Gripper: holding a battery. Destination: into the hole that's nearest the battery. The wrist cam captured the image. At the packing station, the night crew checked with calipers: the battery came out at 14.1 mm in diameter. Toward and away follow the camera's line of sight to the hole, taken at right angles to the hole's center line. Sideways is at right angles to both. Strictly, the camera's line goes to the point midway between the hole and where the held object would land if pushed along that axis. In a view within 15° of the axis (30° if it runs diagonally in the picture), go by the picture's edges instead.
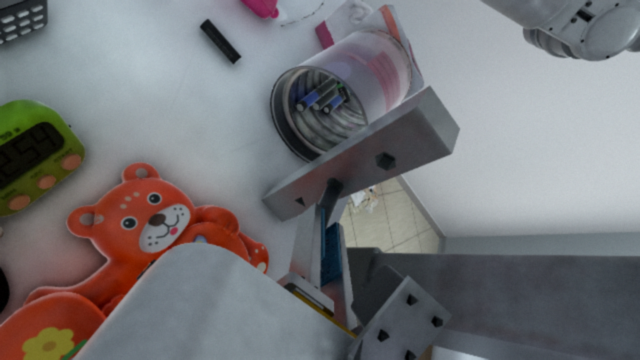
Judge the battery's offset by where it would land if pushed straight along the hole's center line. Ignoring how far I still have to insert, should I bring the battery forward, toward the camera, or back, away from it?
I should bring it forward.

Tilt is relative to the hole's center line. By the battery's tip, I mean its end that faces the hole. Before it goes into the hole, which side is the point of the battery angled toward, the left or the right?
It's angled toward the left.

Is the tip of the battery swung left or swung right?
It's swung left.

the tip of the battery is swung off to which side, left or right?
left
